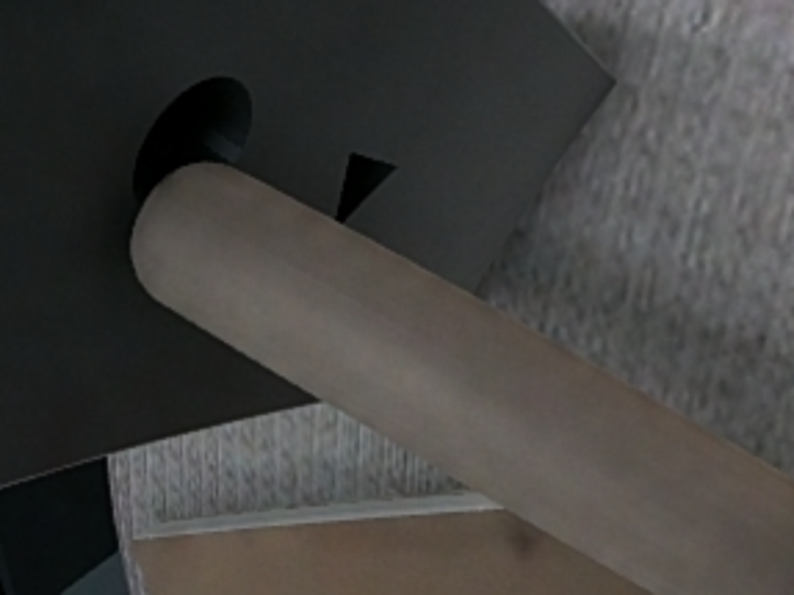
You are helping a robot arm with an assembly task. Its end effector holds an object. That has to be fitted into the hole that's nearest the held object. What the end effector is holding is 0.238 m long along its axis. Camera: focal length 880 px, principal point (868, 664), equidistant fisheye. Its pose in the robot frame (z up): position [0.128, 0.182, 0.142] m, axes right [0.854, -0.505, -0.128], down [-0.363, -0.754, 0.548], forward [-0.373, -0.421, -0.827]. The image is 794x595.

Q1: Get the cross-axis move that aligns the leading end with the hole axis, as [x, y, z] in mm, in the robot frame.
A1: [6.2, 2.6, -2.7]

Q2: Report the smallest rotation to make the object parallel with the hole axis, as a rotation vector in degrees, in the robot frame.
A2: [-2, -1, -5]

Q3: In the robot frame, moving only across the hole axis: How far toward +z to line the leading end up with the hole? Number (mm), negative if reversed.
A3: -3

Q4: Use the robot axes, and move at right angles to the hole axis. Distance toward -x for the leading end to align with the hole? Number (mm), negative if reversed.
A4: -6

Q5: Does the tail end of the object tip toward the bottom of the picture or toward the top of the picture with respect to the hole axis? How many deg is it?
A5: Up, 5.7 degrees

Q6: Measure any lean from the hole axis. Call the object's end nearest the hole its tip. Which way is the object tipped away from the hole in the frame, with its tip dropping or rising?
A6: dropping

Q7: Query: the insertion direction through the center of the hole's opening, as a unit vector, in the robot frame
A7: [-0.39, 0.92, 0.00]
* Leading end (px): (167, 217)
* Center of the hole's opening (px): (193, 149)
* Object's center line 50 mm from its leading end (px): (551, 423)
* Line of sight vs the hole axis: 48.9 degrees
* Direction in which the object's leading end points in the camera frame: [-0.85, -0.47, -0.22]
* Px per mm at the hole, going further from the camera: 5.6
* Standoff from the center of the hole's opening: 2 mm
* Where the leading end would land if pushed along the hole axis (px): (158, 211)
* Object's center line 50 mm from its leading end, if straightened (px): (523, 472)
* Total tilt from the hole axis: 5.8 degrees
